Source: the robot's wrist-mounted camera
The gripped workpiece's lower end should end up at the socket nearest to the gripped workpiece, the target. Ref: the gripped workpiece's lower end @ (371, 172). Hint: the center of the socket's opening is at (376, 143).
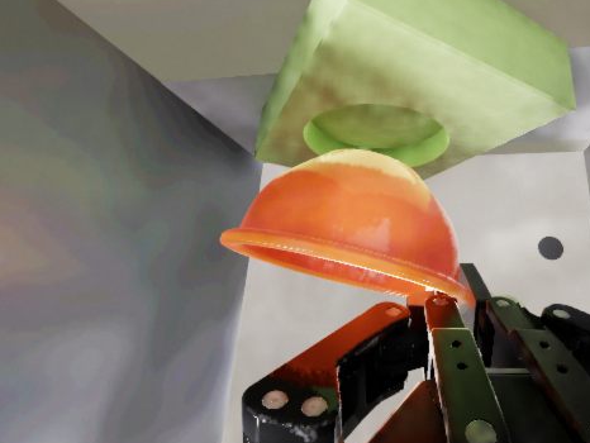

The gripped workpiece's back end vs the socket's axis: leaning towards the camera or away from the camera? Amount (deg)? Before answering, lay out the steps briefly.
If it were straight, the gripped workpiece would be seen about 69° from end-on
It's seen about 68° from end-on
Its back end leans 69 - 68 = 1° towards the camera, so its leading end points away from the camera
Final answer: 1° towards
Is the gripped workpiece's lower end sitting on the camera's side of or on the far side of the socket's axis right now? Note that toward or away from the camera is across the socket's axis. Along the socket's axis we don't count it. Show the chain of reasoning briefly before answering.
Leading end at (371, 172), socket at (376, 143)
Gap along the axis ≈ 23.6 mm
Pushed straight in, it lands at (373, 130)
Its miss has a component of 13.1 px towards the camera
Scale that way ≈ 0.86 px/mm
Offset = 13.1 / 0.86 = 15.2 mm
Final answer: Camera's side
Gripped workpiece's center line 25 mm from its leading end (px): (359, 220)
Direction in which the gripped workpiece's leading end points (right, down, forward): [0.22, -0.92, 0.32]
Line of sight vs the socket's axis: 64°
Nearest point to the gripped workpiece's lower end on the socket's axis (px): (374, 183)
